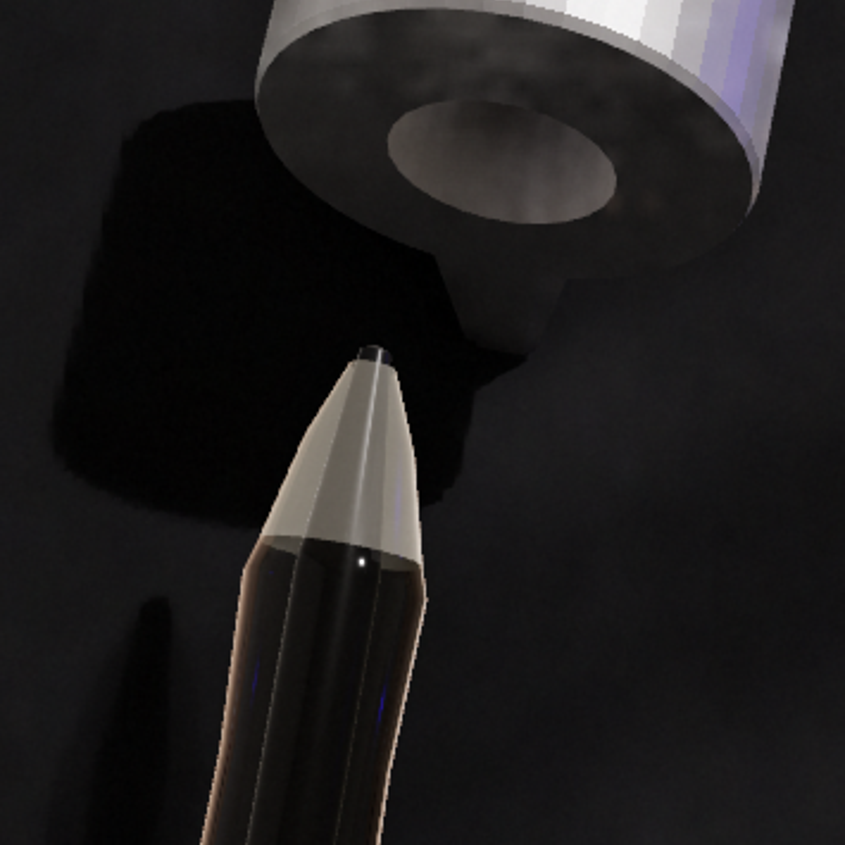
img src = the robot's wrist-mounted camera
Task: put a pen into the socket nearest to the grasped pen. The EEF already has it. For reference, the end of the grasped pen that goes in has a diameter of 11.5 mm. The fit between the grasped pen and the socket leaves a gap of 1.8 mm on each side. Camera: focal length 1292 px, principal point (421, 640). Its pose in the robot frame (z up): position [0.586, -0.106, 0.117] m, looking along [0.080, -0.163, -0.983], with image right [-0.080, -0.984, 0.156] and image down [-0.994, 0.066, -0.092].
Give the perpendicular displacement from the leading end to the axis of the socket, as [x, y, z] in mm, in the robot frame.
[-1.6, -5.1, -0.2]
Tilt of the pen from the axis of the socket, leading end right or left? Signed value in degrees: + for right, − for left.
-3
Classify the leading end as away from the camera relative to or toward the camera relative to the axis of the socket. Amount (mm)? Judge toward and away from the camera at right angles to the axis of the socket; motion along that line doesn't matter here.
toward, 0.6 mm
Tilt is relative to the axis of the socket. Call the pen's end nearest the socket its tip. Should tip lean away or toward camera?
away
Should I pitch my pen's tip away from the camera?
Yes.
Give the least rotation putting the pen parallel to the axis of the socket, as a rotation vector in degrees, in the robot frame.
[1, 2, -3]
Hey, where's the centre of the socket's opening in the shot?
(500, 167)
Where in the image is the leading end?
(376, 345)
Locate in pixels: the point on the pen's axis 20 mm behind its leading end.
(323, 655)
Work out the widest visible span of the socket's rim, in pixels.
233 px
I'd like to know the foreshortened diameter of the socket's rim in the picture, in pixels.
115 px
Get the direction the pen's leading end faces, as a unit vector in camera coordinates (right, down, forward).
[0.16, -0.98, 0.08]
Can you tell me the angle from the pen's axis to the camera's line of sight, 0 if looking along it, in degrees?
73°
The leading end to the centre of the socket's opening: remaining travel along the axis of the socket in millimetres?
13.9 mm
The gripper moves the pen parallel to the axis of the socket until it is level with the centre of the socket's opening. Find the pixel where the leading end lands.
(422, 143)
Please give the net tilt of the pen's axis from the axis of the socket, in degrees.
4°
